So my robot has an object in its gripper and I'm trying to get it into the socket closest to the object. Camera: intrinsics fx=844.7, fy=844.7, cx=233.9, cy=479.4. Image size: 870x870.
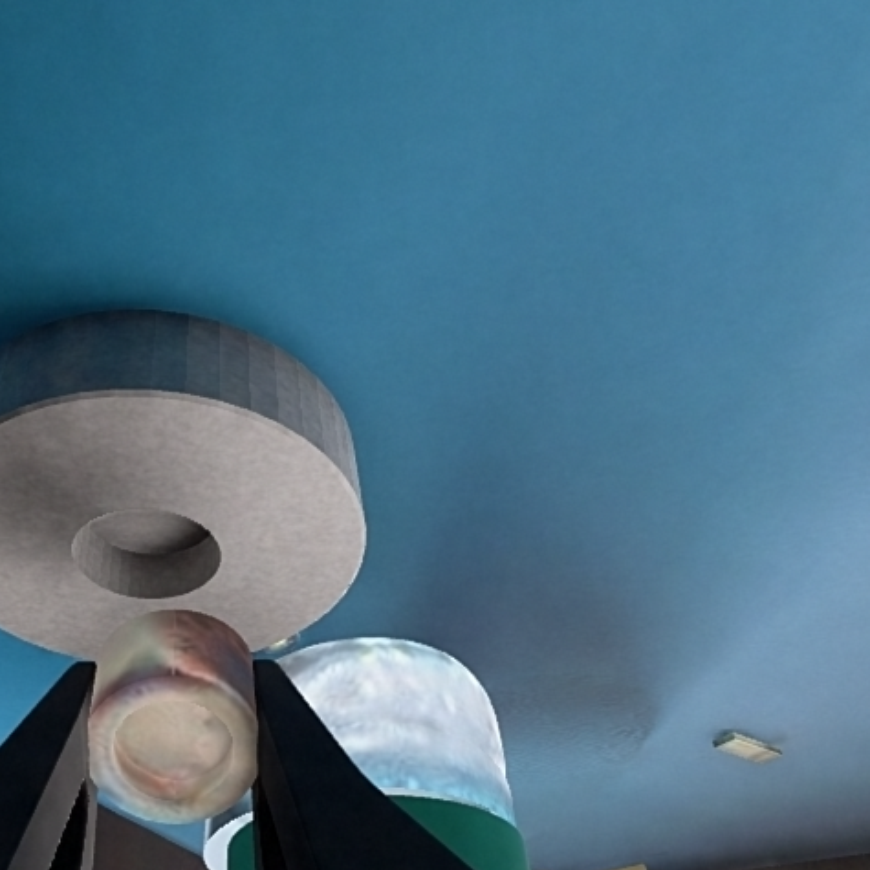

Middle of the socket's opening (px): (146, 556)
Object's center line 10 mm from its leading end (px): (173, 724)
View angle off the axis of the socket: 53°
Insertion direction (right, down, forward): [-0.01, -0.74, 0.67]
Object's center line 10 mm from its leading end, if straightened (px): (172, 743)
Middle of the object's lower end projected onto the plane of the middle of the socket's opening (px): (179, 559)
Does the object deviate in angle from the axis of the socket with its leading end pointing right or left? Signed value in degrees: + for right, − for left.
1
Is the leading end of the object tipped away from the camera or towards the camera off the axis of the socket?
Away
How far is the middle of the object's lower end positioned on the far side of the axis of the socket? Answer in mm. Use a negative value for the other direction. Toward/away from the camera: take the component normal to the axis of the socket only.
0.4
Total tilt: 23°
